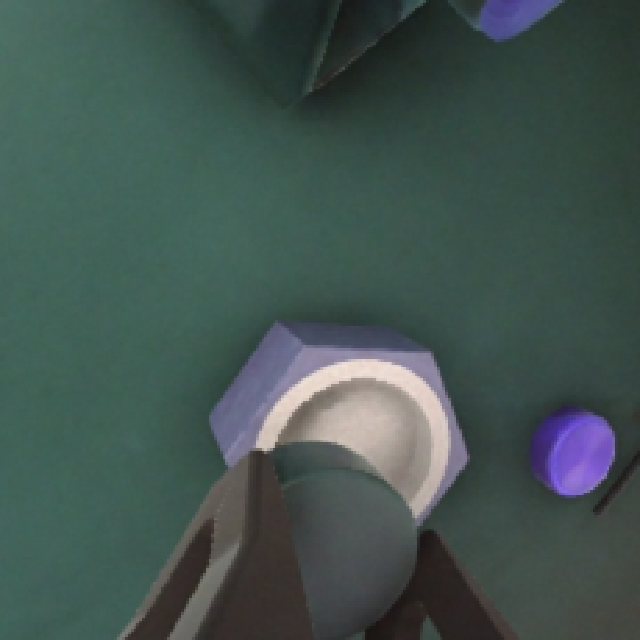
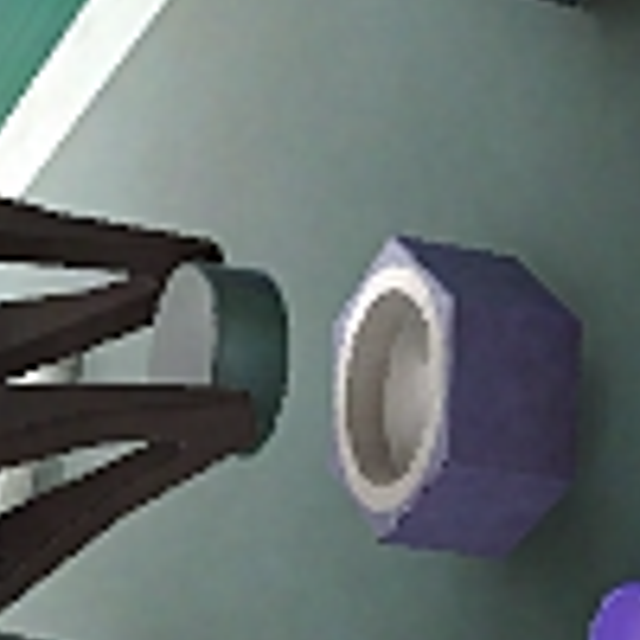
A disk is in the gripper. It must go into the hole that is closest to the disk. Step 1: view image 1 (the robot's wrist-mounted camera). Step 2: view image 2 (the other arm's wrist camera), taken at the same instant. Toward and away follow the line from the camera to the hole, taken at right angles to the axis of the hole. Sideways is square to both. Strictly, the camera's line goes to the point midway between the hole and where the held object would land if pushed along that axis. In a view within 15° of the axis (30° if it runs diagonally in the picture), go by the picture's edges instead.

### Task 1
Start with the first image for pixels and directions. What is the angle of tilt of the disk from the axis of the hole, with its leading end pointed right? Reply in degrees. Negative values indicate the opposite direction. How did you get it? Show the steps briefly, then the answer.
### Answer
Leading end at (301, 529)
10 mm back along its center line: (314, 553)
If it were straight, that would be at (314, 553)
The difference has a component of 0.5 px right
At about 5.17 px/mm, that's 0.5 / 5.17 = 0.1 mm
Its back end leans asin(0.1 / 10) = 1° that way, so its leading end points left
Answer: -1
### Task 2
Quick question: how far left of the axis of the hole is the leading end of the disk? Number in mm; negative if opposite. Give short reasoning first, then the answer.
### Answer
Leading end at (301, 529), hole at (355, 460)
Gap along the axis ≈ 21.5 mm
Pushed straight in, it lands at (277, 485)
Its miss has a component of 77.6 px left
Scale that way ≈ 4.21 px/mm
Offset = 77.6 / 4.21 = 18.4 mm
Answer: 18.4
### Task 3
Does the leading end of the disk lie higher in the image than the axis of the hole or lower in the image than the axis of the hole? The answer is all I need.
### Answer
Lower
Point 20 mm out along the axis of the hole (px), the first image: (386, 496)
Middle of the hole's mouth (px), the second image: (387, 387)
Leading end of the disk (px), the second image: (251, 364)
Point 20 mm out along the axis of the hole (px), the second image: (294, 374)
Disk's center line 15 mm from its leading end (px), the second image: (182, 354)
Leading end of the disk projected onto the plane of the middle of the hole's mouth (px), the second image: (347, 377)
